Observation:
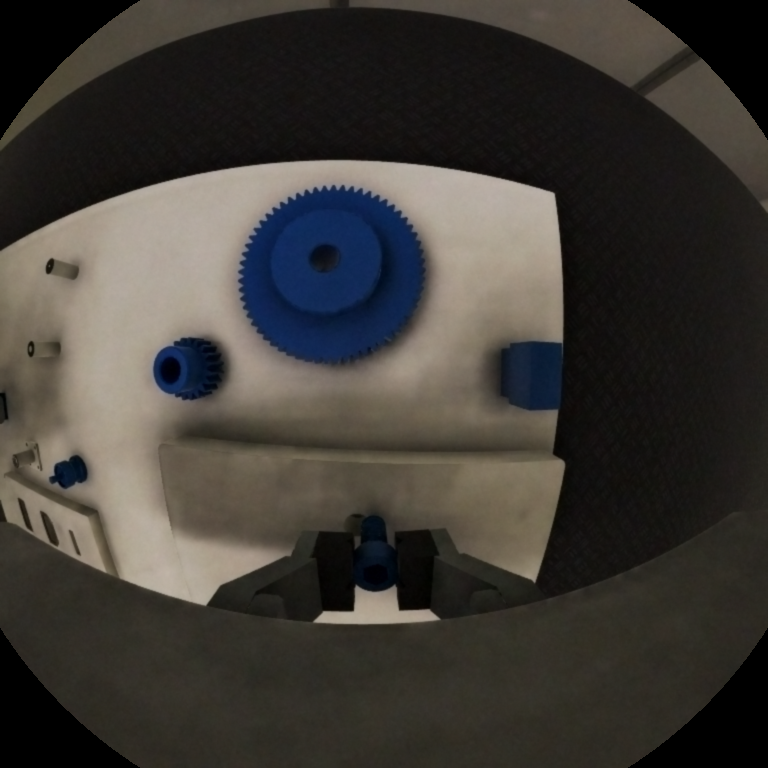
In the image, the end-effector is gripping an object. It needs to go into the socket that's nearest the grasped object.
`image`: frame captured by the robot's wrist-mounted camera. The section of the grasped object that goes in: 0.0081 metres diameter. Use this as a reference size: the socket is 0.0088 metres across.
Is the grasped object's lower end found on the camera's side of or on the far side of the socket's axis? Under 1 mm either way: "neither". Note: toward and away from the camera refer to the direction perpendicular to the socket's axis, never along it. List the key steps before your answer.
Leading end at [373, 525], socket at [357, 525]
Gap along the axis ≈ 0.7 mm
Pushed straight in, it lands at [373, 524]
Its miss has a component of 1.7 px towards the camera
Scale that way ≈ 2.47 px/mm
Offset = 1.7 / 2.47 = 0.7 mm
So: neither
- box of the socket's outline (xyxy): [344, 514, 370, 536]
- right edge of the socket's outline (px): [370, 525]
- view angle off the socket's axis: 31 degrees
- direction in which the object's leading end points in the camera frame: [-0.05, -0.06, 1.00]
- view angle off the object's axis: 29 degrees
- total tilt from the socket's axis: 1 degree
